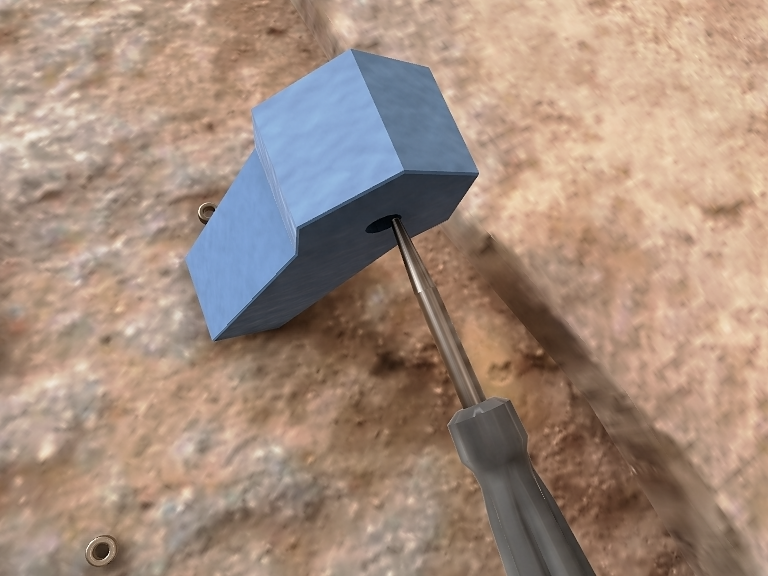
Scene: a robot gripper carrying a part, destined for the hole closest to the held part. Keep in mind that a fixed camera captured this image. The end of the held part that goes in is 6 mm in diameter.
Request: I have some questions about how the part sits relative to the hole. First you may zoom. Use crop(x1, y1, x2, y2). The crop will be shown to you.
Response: crop(310, 180, 460, 330)
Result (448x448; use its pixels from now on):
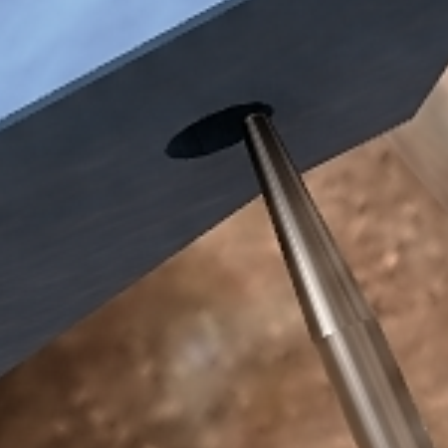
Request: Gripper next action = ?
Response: Shift the part 3.1 mm left and 1.9 mm farther from the camera. Then guide it straight in.
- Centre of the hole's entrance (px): (219, 131)
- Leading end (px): (251, 116)
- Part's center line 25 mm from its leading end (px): (365, 377)
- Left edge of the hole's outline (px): (165, 154)
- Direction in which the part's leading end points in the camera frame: [-0.38, -0.90, 0.20]
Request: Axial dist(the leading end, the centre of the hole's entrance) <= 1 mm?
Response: Yes
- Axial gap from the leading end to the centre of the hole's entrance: 0.6 mm
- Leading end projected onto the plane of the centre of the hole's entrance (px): (249, 111)
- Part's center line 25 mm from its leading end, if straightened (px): (363, 378)
